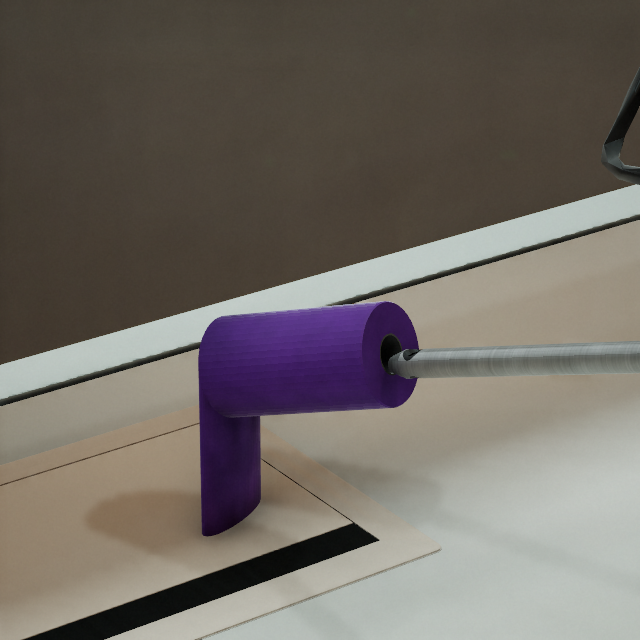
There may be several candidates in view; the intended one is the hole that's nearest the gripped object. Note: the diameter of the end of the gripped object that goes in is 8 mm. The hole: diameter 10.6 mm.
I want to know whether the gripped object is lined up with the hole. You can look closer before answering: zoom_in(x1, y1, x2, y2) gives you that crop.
zoom_in(370, 260, 510, 400)
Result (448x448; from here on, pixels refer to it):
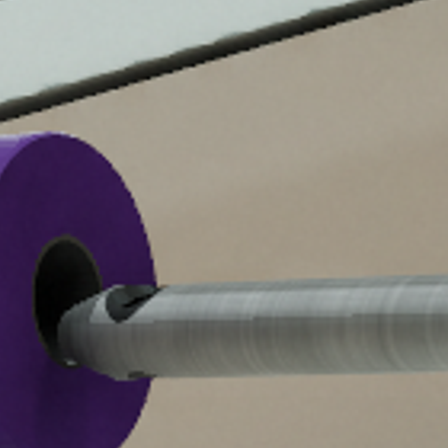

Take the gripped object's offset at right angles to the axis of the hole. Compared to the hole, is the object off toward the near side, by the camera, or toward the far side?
Toward the near side, 1.2 mm.

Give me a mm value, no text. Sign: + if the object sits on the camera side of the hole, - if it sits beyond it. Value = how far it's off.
1.2

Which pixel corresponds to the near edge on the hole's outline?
(34, 304)

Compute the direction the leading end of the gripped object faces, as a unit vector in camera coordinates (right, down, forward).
[-0.65, 0.03, 0.76]

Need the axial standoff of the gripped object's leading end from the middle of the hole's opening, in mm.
1.2 mm

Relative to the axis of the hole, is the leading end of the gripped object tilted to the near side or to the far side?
far side

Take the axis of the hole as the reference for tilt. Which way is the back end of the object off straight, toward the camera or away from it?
Toward the camera, by 15°.

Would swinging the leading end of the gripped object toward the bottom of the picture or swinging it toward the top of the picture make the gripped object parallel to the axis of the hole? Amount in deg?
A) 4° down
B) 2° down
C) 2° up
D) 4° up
B

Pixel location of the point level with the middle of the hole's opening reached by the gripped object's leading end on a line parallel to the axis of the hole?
(63, 335)

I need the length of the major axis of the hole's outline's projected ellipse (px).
123 px

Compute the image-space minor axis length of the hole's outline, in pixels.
67 px

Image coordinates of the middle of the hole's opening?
(68, 302)

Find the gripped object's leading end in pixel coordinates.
(74, 334)
